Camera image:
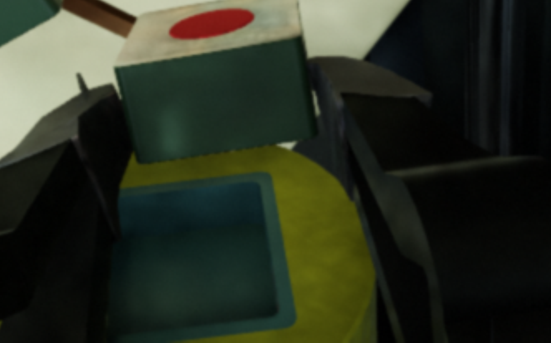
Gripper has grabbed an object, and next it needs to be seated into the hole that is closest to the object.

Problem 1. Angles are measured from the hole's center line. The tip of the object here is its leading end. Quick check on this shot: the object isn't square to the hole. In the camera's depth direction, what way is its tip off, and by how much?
Toward the camera, 14°

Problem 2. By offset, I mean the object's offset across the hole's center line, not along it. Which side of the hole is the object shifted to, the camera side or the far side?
The far side, 17 mm.

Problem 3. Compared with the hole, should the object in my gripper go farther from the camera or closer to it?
It should go closer to the camera.

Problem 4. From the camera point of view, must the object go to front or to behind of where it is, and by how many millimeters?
To front, 17 mm

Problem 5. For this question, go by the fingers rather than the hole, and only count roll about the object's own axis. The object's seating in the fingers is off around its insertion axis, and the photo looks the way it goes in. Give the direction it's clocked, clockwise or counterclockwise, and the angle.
clockwise, 2°

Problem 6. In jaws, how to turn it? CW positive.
-2°

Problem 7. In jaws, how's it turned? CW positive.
+2°

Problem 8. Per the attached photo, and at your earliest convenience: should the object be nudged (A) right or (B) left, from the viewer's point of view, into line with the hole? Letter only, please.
B

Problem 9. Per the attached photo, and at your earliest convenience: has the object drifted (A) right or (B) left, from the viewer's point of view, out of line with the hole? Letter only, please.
A

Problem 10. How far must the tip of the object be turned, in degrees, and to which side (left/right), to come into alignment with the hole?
4 degrees, left

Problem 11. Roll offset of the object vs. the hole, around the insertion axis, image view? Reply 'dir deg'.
cw 5

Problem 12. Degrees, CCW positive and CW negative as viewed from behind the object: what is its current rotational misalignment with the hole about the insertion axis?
-5°

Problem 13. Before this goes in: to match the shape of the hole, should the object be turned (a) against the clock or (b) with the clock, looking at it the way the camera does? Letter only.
a
